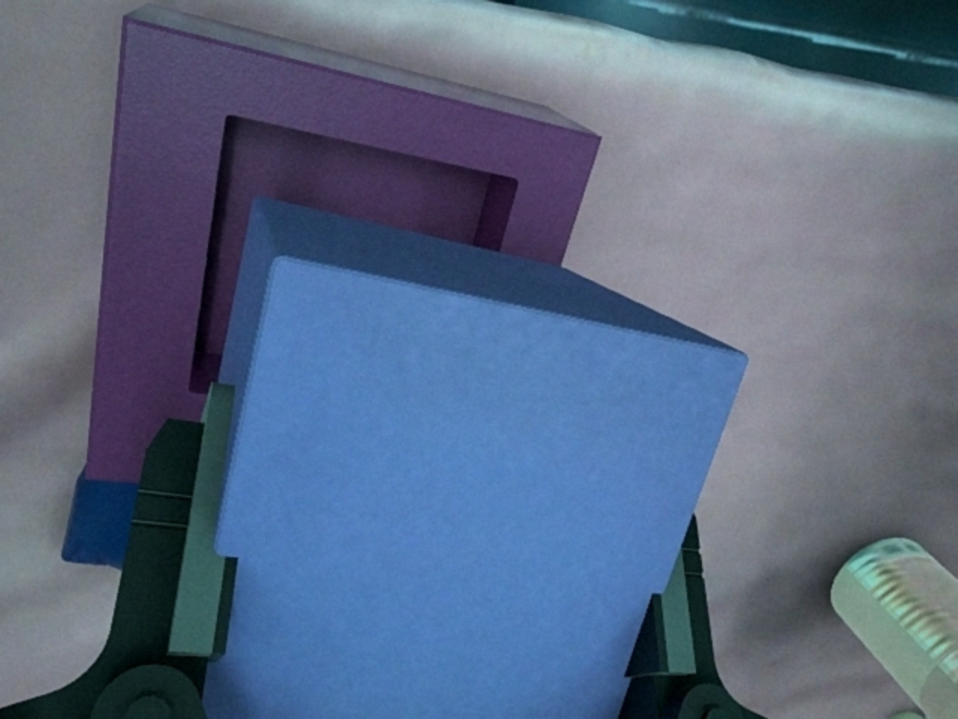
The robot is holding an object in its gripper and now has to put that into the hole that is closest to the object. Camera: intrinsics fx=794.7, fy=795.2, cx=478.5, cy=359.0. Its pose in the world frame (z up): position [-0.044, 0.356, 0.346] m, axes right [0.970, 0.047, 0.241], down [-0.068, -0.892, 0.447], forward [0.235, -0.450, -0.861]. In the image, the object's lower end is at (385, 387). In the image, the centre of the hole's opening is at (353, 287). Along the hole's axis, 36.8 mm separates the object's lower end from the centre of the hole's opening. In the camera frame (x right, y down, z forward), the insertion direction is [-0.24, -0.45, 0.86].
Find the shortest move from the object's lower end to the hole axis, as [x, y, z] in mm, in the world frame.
[-3.2, 9.5, 0.0]

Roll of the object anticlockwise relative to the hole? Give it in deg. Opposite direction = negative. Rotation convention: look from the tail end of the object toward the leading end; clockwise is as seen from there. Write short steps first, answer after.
Across its leading end, its midline runs from (221, 361) to (528, 411)
Matched to the hole, that would run from (220, 368) to (530, 405)
So it's rolled about 2° clockwise
Answer: -2

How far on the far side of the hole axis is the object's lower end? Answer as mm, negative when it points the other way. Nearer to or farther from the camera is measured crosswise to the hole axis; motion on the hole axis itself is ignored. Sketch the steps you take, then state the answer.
Leading end at (385, 387), hole at (353, 287)
Gap along the axis ≈ 36.8 mm
Pushed straight in, it lands at (366, 320)
Its miss has a component of 35.5 px further from the camera
Scale that way ≈ 3.54 px/mm
Offset = 35.5 / 3.54 = 10.0 mm
Answer: +10.0

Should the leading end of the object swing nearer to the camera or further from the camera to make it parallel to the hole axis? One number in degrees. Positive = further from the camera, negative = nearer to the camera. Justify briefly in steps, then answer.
If it were straight, the object would be seen about 30° from end-on
It's seen about 22° from end-on
Its tail end leans 30 - 22 = 8° nearer to the camera, so its leading end points further from the camera
Answer: -8

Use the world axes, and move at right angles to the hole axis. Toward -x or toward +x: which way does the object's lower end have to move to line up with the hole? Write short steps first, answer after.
Move to the right ≈ -0.9 mm, along [0.97, 0.23, 0.00]
Move further from the camera ≈ -10.0 mm, along [0.23, -0.97, 0.00]
x: -0.9 × 0.97 + -10.0 × 0.23 = -3.2 mm
Answer: -x

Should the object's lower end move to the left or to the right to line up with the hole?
left

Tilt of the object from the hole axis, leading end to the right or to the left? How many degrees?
left, 5 degrees

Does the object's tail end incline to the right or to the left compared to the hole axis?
right

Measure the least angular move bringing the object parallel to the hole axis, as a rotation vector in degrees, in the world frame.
[10, -3, 0]
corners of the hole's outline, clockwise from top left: (225, 113), (521, 179), (451, 422), (187, 393)
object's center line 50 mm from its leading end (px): (440, 485)
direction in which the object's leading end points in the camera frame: [-0.29, -0.29, 0.91]
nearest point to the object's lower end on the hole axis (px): (370, 350)
